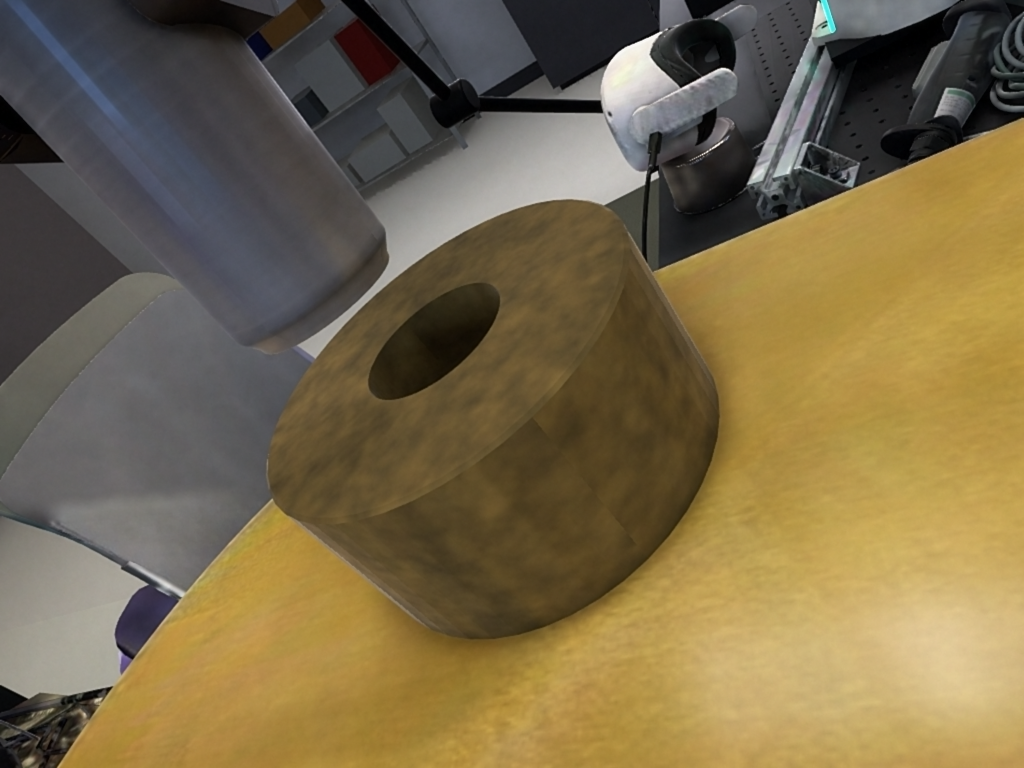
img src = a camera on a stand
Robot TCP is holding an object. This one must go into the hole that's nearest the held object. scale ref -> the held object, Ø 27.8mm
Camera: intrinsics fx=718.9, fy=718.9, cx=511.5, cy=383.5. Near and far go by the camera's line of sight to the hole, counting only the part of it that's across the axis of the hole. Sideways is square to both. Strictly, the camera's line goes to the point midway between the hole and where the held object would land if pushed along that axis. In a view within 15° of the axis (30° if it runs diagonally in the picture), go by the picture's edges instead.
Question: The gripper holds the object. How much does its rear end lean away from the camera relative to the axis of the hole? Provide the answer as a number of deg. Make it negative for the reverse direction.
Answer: +4

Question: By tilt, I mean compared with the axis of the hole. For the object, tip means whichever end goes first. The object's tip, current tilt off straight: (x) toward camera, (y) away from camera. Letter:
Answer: x

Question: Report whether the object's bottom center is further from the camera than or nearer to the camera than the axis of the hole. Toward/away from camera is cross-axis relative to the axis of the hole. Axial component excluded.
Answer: nearer

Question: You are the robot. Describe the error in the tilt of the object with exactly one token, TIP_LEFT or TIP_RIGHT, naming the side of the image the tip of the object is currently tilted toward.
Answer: TIP_LEFT

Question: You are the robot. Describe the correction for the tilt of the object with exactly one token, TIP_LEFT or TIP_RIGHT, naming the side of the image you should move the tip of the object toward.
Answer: TIP_RIGHT

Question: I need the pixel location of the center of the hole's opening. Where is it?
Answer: (432, 338)

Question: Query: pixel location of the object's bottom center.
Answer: (326, 301)

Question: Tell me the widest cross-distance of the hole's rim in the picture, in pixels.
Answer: 162

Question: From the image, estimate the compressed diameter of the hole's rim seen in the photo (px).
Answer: 68

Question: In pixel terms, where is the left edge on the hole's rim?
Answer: (370, 392)

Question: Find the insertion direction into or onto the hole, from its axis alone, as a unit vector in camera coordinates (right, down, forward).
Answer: [0.54, 0.66, 0.52]

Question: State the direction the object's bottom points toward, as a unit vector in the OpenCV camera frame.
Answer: [0.53, 0.72, 0.45]

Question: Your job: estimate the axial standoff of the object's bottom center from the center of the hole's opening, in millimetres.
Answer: 20

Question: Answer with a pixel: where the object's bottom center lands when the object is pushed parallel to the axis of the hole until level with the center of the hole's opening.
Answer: (406, 387)

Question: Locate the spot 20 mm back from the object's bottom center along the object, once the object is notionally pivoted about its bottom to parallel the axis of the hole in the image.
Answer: (228, 197)

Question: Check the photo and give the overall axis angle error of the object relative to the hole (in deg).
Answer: 5
